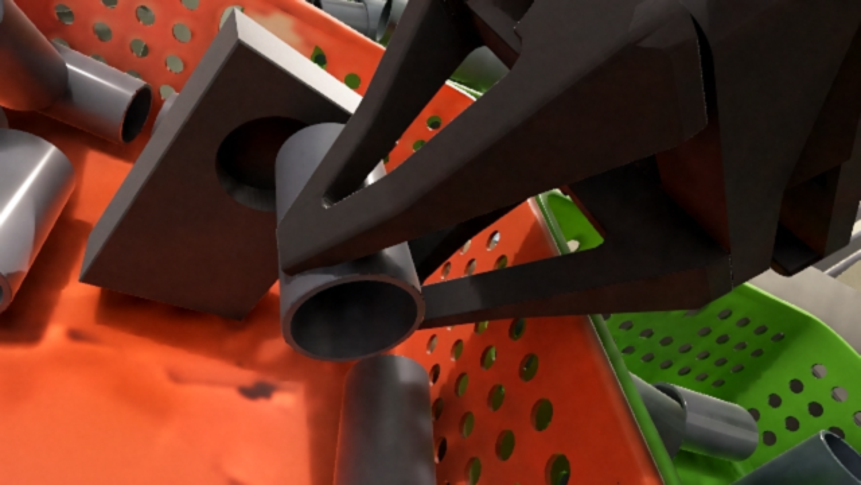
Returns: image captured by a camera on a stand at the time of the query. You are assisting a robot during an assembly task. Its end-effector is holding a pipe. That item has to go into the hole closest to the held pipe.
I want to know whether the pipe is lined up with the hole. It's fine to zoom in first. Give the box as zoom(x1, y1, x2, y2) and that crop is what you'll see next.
zoom(120, 60, 470, 410)
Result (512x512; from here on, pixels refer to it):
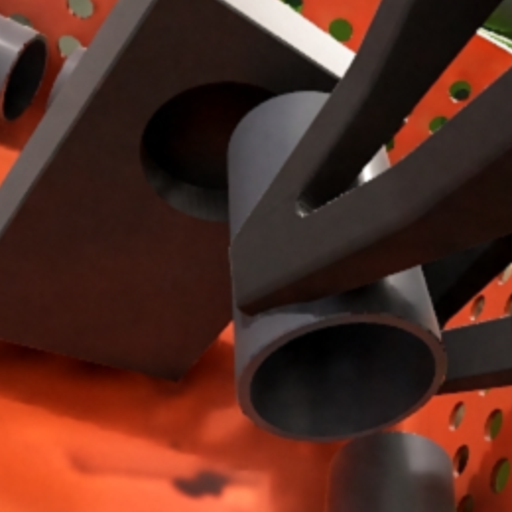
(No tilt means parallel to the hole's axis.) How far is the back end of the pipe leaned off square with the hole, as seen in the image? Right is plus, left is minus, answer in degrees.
-5°
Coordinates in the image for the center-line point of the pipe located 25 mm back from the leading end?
(322,244)
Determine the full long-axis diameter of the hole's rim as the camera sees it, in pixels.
174
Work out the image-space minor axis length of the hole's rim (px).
140
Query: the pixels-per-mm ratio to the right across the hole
5.2
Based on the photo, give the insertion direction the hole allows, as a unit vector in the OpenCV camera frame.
[-0.32, -0.67, 0.67]
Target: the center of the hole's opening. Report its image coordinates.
(230,157)
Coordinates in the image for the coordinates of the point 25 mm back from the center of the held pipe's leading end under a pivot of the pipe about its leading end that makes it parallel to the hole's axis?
(334,240)
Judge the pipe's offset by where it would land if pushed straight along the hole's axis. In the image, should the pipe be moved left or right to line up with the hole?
Left
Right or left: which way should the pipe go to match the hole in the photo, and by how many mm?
Left, 15 mm
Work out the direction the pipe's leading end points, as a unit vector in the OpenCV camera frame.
[-0.24, -0.70, 0.68]
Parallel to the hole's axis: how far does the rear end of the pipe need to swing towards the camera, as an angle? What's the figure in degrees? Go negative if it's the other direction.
+1
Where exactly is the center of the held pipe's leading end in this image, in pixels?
(308,159)
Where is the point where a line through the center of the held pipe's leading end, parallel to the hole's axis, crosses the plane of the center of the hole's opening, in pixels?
(302,142)
